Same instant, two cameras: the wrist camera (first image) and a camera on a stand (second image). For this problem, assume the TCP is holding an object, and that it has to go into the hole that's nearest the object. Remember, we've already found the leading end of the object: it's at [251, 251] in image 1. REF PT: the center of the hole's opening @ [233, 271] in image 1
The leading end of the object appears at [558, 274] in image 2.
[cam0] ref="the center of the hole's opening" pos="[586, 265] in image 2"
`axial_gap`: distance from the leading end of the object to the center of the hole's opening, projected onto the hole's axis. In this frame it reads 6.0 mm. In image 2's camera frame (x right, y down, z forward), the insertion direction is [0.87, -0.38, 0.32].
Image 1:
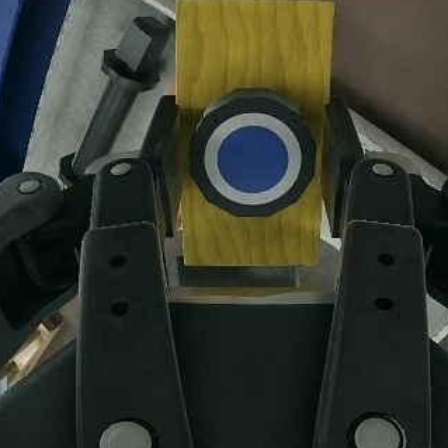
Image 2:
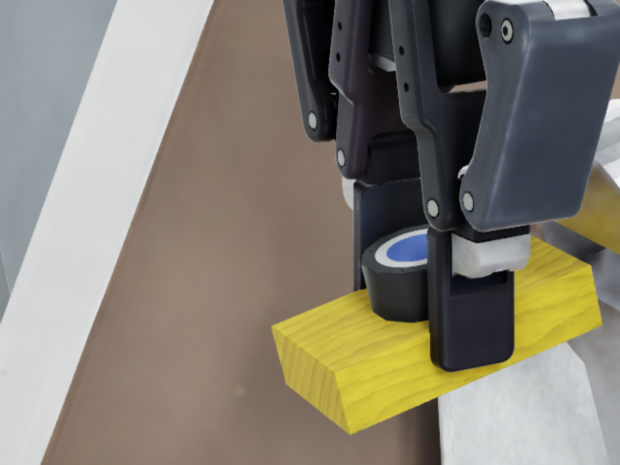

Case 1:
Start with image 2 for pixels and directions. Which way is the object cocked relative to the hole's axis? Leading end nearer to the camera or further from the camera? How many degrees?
0.5° nearer
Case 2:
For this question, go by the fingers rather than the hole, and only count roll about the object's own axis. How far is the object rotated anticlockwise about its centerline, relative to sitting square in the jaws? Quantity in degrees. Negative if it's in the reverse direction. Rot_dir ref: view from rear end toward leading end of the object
1.2
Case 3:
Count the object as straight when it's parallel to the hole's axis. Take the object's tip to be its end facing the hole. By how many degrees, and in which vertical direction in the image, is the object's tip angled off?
1.8° down
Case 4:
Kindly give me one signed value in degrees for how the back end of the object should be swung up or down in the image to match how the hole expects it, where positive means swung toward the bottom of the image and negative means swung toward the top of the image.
+1.8°
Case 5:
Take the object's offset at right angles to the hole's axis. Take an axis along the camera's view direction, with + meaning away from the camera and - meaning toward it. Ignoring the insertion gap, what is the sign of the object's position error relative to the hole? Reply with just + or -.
+
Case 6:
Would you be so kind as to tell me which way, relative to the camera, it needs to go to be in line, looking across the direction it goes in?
Toward the camera
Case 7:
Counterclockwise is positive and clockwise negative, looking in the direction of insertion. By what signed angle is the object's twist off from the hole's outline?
+2.6°
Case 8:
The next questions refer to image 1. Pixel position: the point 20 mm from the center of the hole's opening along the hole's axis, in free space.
[231, 213]
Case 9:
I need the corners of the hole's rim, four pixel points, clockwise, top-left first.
[175, 256], [296, 256], [300, 286], [164, 285]
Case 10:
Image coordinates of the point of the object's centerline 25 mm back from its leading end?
[251, 177]
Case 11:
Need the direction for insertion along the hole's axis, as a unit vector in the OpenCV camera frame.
[-0.01, 0.95, 0.30]
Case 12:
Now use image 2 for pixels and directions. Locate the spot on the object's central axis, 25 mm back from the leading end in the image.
[478, 308]
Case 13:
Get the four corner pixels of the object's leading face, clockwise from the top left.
[514, 225], [591, 264], [603, 325], [526, 283]
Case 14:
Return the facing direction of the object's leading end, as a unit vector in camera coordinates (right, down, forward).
[0.88, -0.35, 0.31]
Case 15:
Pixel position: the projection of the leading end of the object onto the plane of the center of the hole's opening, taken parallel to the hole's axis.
[576, 265]
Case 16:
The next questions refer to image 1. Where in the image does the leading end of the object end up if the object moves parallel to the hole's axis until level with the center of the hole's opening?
[251, 268]
